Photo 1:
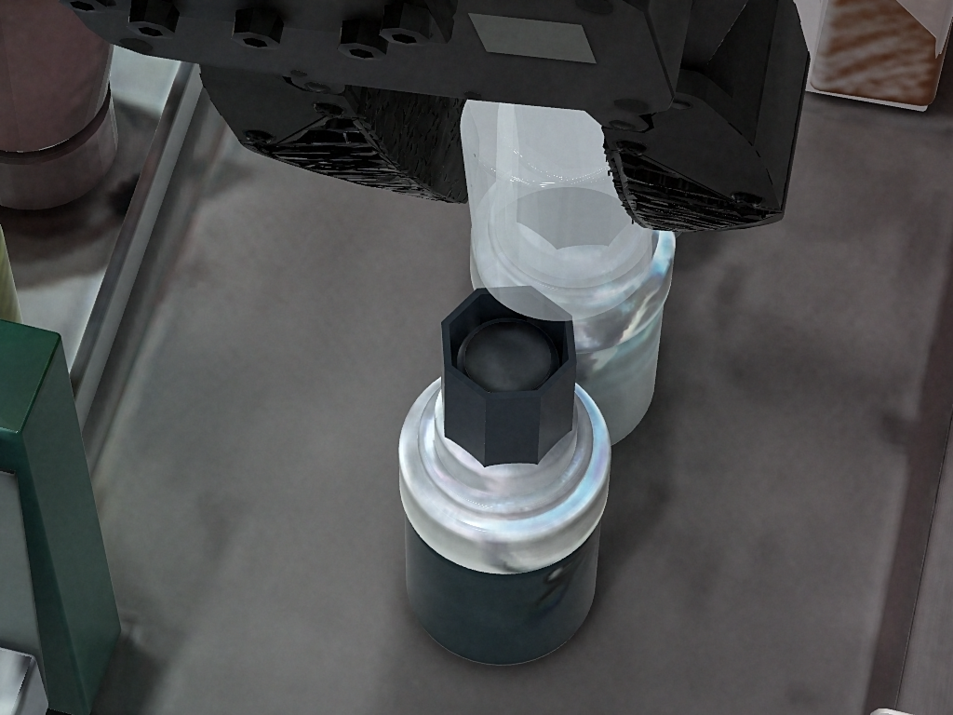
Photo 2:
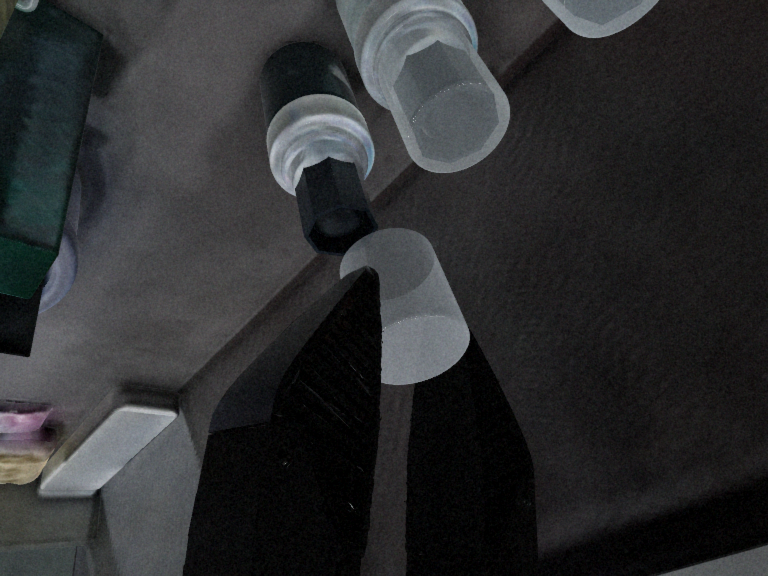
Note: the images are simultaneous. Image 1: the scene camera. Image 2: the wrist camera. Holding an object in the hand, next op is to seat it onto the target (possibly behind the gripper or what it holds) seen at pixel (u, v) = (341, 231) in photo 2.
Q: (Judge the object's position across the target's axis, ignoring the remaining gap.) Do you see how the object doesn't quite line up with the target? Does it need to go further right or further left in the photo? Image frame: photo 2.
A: It needs to go further left.

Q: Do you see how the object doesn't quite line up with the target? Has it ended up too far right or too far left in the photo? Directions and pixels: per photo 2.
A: It's ended up too far right.

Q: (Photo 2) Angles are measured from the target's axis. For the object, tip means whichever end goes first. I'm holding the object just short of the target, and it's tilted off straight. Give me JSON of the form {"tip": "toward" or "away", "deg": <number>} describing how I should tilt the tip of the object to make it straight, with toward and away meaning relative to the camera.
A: {"tip": "toward", "deg": 8}

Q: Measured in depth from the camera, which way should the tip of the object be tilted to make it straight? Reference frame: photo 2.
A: Toward the camera
